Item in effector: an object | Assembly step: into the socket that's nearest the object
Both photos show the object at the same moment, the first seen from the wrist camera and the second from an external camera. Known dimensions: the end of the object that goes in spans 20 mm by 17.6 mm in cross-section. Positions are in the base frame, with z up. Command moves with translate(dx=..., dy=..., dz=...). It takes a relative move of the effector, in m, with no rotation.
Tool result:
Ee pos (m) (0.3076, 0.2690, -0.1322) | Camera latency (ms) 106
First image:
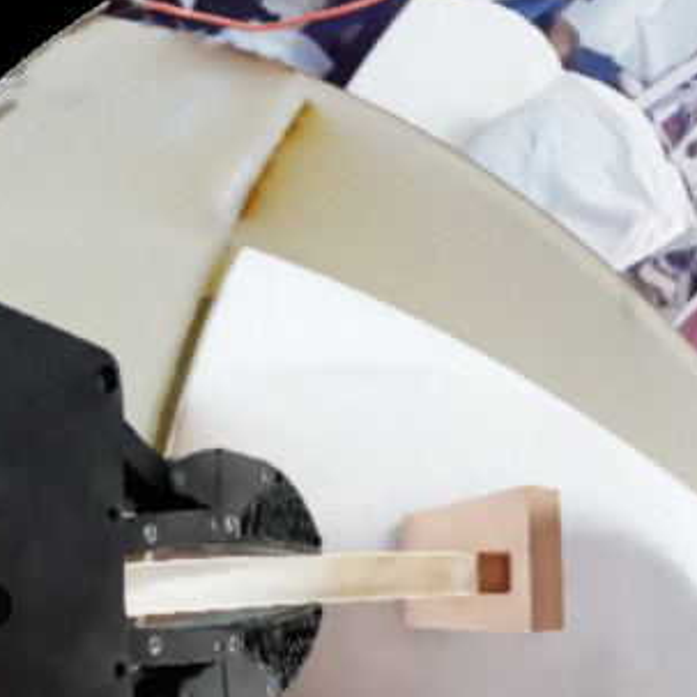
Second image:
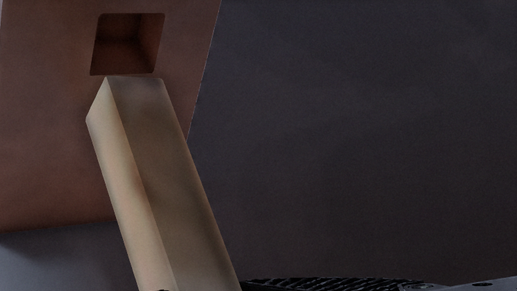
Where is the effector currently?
(0.3076, 0.2690, -0.1322)
